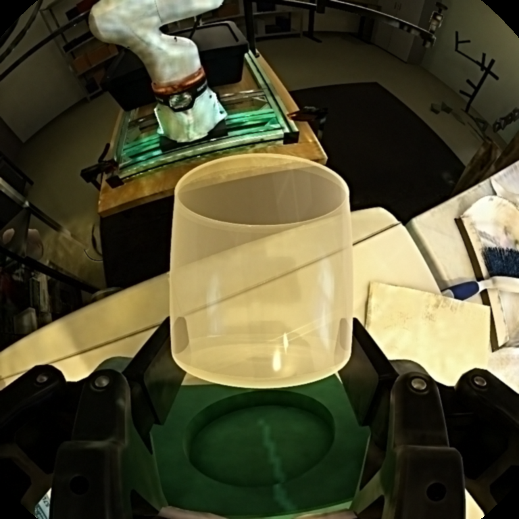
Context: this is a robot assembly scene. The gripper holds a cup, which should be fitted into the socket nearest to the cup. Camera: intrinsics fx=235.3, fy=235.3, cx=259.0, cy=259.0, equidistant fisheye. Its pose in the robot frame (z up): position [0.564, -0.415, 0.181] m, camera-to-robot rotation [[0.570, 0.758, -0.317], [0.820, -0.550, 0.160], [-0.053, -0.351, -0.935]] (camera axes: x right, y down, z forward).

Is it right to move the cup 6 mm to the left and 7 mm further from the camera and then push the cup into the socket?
Not yet. Swing the cup's back end 8 degrees to the left and 8 degrees nearer to the camera, pivoting on its leading end. Then make that move, and slide it straight in.

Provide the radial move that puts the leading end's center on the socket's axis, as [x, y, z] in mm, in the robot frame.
[-5.1, -4.5, -6.3]

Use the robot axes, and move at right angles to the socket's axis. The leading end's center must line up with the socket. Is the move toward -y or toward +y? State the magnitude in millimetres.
4 mm -y
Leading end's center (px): (261, 358)
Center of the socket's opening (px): (257, 428)
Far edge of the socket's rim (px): (253, 391)
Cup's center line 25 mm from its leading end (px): (261, 289)
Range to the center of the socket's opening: 11.3 cm
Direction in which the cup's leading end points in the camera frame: [0.00, 0.99, -0.15]
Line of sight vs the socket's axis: 49 degrees
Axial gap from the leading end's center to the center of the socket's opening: 39 mm
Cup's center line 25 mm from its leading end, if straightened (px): (251, 290)
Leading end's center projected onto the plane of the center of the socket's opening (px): (272, 436)
